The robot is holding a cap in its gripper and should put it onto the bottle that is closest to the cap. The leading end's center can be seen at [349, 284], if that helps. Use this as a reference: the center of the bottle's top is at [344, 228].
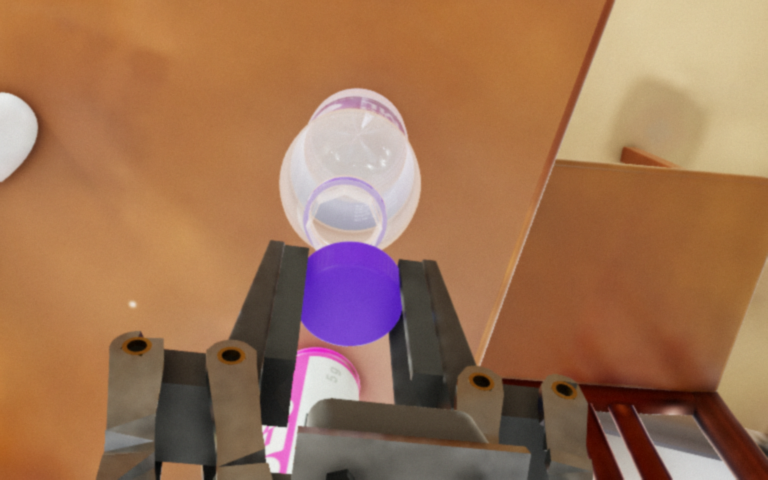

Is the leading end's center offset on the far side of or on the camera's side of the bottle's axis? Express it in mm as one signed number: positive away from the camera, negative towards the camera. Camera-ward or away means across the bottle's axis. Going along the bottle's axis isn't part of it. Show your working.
Leading end at [349, 284], bottle at [344, 228]
Gap along the axis ≈ 33.6 mm
Pushed straight on, it lands at [353, 250]
Its miss has a component of 21.0 px away from the camera
Scale that way ≈ 2.64 px/mm
Offset = 21.0 / 2.64 = 8.0 mm
So: 8.0

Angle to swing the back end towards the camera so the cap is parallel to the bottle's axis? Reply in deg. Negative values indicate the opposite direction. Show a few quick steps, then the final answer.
If it were straight, the cap would be seen about 22° from end-on
It's seen about 37° from end-on
Its back end leans 37 - 22 = 15° away from the camera, so its leading end points towards the camera
So: 15

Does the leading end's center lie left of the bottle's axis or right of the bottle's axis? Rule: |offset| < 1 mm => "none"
Right
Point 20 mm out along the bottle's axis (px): [341, 245]
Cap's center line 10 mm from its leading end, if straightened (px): [348, 297]
